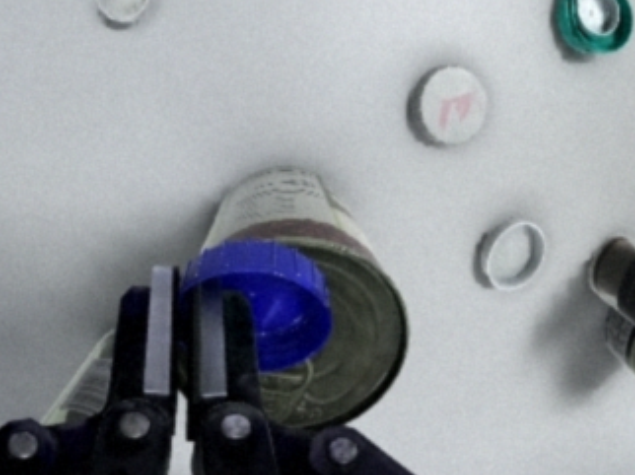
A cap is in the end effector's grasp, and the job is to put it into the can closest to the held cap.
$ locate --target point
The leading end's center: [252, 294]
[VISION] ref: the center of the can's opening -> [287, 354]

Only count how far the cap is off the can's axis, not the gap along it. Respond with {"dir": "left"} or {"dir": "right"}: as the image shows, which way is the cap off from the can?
{"dir": "left"}
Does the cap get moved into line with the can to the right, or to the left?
right
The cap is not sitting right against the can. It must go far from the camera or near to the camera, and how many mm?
Far from the camera, by 25.2 mm.
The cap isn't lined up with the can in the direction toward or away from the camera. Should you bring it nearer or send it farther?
Farther
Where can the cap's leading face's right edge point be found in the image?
[327, 294]
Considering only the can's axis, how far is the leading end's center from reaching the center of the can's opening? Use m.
0.0083 m
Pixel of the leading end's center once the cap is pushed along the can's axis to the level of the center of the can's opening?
[254, 280]
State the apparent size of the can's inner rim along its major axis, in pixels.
240 px
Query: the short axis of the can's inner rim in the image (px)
193 px
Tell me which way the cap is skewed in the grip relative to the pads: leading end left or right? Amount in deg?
Can't tell exactly from this view: somewhere between 6 degrees right and 37 degrees right. A closer look or another angle would help.
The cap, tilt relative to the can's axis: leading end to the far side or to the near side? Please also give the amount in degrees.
near side, 19 degrees
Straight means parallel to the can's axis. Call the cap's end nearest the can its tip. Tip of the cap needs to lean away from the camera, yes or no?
Yes
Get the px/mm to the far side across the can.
2.7
